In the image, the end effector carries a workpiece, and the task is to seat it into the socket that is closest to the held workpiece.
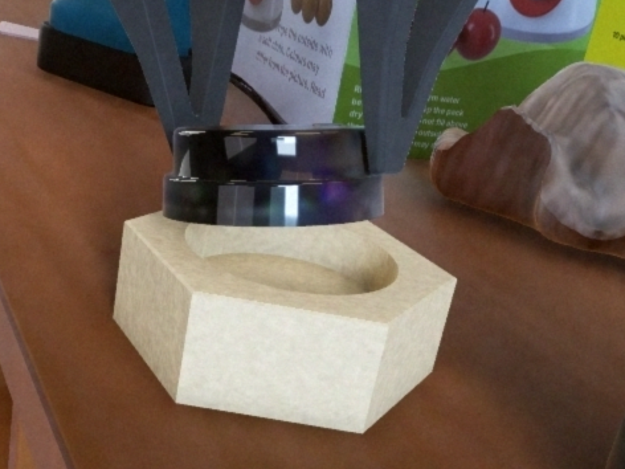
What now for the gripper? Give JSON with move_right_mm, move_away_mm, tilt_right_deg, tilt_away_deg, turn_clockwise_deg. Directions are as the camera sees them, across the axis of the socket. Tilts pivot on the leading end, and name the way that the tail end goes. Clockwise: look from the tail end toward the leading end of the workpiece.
{"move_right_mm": 7.4, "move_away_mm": 7.7, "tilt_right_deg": 11, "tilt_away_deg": -11, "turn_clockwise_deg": 0}
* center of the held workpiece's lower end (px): [273, 211]
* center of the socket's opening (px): [292, 248]
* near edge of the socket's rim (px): [286, 290]
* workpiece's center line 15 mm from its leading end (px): [273, 158]
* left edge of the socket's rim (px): [186, 228]
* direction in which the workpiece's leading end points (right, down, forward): [0.00, 0.98, 0.19]
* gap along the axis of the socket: 12.6 mm
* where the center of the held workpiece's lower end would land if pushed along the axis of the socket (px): [265, 253]
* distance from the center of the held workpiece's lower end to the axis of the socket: 10.7 mm
